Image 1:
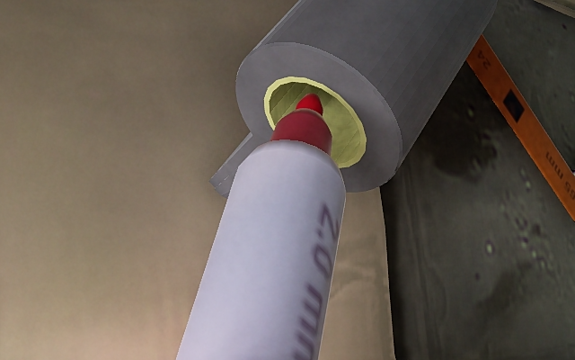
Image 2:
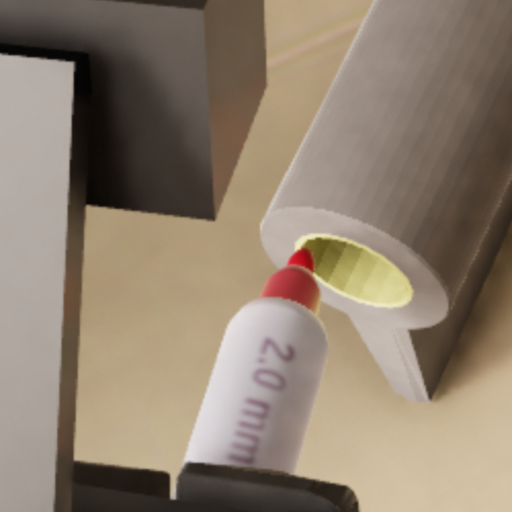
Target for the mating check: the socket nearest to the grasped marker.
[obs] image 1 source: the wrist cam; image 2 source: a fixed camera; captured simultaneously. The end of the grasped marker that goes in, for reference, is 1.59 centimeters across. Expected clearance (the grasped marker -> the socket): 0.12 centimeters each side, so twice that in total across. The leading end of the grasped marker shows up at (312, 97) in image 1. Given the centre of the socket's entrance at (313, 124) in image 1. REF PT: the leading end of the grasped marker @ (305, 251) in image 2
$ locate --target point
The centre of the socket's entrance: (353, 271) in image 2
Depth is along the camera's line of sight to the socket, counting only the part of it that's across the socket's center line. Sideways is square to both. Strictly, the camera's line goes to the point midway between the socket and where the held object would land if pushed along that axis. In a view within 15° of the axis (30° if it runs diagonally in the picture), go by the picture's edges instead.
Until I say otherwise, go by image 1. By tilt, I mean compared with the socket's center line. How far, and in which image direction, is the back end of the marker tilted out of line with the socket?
17° to the right

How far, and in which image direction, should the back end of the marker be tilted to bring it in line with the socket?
17° to the left

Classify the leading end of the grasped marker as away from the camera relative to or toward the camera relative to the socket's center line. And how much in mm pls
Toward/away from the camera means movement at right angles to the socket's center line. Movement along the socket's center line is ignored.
9.6 mm toward

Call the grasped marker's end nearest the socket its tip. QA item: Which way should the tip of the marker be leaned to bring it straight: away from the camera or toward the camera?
The tip should be leaned 11° toward the camera.
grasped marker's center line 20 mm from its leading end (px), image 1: (289, 189)
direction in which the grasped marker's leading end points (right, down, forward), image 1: [0.19, -0.74, 0.65]
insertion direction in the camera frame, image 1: [0.50, -0.67, 0.55]
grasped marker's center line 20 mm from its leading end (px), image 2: (277, 343)
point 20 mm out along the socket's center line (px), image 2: (303, 374)
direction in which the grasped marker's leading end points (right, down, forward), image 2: [0.28, -0.67, 0.69]
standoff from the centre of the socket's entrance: 3.3 mm
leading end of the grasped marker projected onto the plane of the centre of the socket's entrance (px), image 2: (313, 234)
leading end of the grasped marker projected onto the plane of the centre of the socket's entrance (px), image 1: (322, 85)
